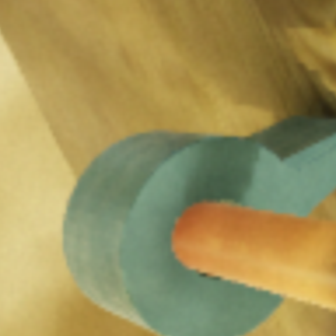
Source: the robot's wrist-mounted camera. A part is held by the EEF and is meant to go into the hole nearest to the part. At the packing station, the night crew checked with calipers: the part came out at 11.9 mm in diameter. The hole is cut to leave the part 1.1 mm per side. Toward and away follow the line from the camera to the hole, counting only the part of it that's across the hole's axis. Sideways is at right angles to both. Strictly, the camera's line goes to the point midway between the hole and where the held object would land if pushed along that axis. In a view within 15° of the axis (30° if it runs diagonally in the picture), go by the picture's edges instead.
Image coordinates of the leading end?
(197, 234)
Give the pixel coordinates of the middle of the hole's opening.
(220, 239)
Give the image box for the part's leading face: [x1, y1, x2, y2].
[169, 203, 224, 265]
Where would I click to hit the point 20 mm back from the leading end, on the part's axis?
(250, 245)
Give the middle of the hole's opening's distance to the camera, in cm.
19.8 cm
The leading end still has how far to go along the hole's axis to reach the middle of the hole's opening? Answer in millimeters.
0.1 mm
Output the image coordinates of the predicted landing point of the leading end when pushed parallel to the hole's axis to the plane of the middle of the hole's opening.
(197, 234)
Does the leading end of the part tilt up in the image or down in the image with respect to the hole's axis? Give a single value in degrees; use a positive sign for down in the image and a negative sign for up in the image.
1
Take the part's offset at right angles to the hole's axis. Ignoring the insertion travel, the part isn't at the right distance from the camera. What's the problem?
It's too close to the camera.
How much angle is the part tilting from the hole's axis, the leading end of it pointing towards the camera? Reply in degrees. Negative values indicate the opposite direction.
1
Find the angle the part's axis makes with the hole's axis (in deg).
1
